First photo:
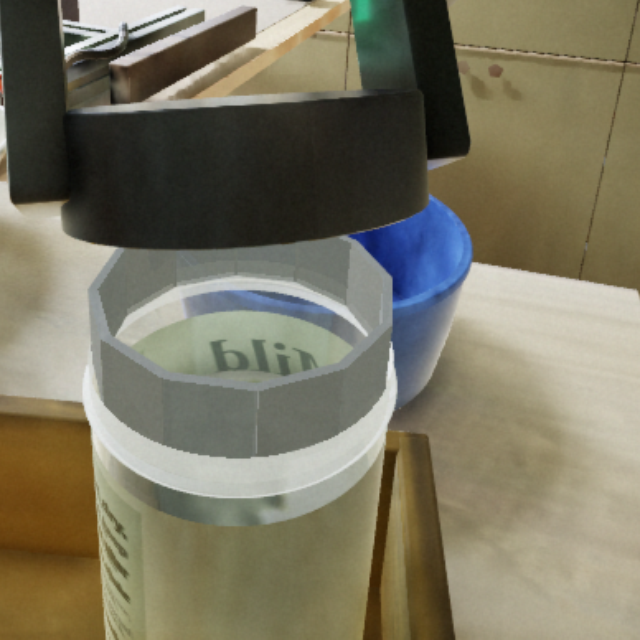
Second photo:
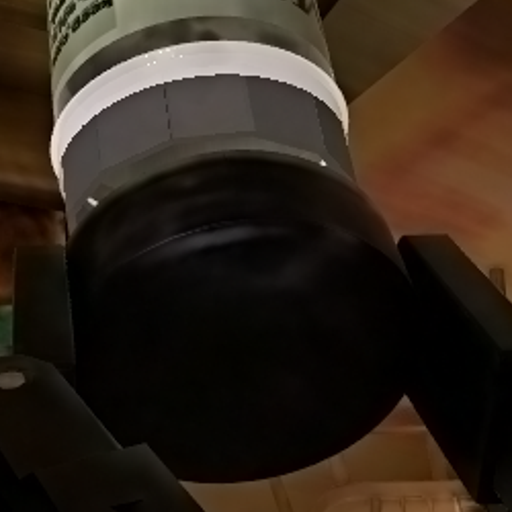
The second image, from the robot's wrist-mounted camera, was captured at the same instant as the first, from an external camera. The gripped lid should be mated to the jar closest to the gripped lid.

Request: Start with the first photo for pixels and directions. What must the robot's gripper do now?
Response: Tilt the gripped lid's tail end 5.1° right and 17.7° to the near side, pivoting on its leading end. Then push it straight on.
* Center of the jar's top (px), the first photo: [244, 283]
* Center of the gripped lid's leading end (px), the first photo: [248, 207]
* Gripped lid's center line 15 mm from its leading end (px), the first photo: [242, 104]
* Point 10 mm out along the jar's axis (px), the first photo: [246, 224]
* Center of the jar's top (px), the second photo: [210, 222]
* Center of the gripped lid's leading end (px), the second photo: [223, 291]
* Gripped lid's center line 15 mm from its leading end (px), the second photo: [240, 361]
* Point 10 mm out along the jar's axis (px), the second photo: [218, 277]
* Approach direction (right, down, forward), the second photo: [-0.05, -0.83, 0.56]
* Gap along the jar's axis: 12.6 mm
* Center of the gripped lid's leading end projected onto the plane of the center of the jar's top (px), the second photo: [212, 222]
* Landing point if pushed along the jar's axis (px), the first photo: [246, 282]
